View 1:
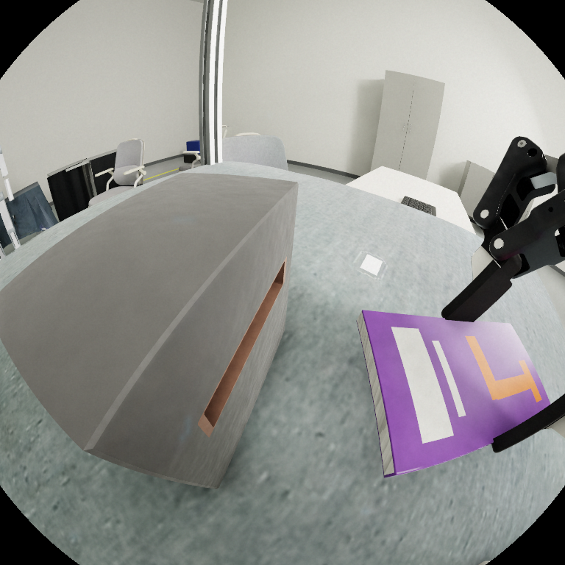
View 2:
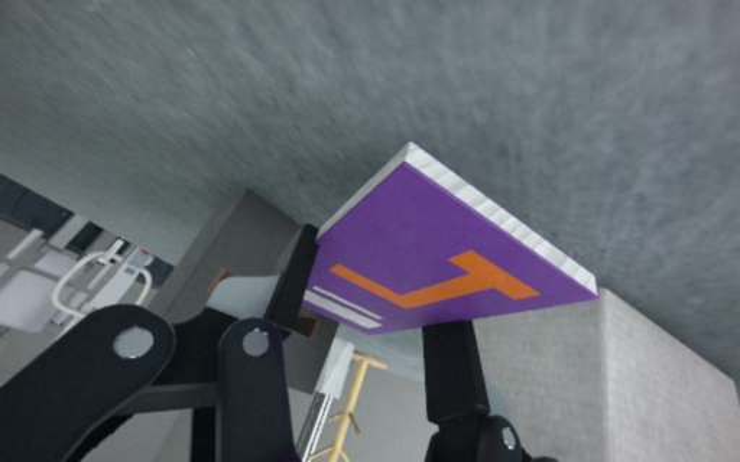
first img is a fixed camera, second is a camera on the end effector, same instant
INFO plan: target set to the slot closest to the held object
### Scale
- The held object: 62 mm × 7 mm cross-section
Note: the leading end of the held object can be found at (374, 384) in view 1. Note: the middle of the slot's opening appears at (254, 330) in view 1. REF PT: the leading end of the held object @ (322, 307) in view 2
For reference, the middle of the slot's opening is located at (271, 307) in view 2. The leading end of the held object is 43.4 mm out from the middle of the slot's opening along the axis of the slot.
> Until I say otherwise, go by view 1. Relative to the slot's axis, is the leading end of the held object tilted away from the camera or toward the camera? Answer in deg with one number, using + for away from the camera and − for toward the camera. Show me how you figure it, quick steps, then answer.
Leading end at (374, 384)
50 mm back along its center line: (471, 377)
If it were straight, that would be at (486, 399)
The difference has a component of 16.3 px away from the camera
At about 1.42 px/mm, that's 16.3 / 1.42 = 11.5 mm
Its rear end leans asin(11.5 / 50) = 13° that way, so its leading end points toward the camera
Answer: -13
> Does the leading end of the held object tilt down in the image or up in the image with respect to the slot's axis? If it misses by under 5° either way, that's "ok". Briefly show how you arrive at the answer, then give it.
Leading end at (374, 384)
50 mm back along its center line: (471, 377)
If it were straight, that would be at (486, 399)
The difference has a component of 21.2 px up in the image
At about 2.46 px/mm, that's 21.2 / 2.46 = 8.6 mm
Its rear end leans asin(8.6 / 50) = 10° that way, so its leading end points down in the image
Answer: Down
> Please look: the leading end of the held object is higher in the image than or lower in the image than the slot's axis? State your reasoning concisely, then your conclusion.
Leading end at (374, 384), slot at (254, 330)
Gap along the axis ≈ 43.4 mm
Pushed straight in, it lands at (248, 352)
Its miss has a component of 22.3 px down in the image
Scale that way ≈ 2.95 px/mm
Offset = 22.3 / 2.95 = 7.6 mm
Answer: Lower
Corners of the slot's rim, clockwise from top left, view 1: (284, 260), (282, 284), (213, 427), (203, 413)
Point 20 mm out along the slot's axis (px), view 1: (312, 346)
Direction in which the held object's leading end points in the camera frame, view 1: [-0.99, -0.13, -0.08]
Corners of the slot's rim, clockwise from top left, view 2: (225, 271), (317, 319), (309, 338), (212, 292)
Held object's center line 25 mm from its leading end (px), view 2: (343, 298)
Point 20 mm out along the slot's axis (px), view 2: (287, 309)
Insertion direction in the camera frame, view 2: [-0.68, 0.13, 0.72]
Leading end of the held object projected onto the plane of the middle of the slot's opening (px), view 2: (282, 303)
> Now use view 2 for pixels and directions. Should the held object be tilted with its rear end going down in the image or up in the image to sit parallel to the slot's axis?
Down
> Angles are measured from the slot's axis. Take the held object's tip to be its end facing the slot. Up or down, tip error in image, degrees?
Down 10°
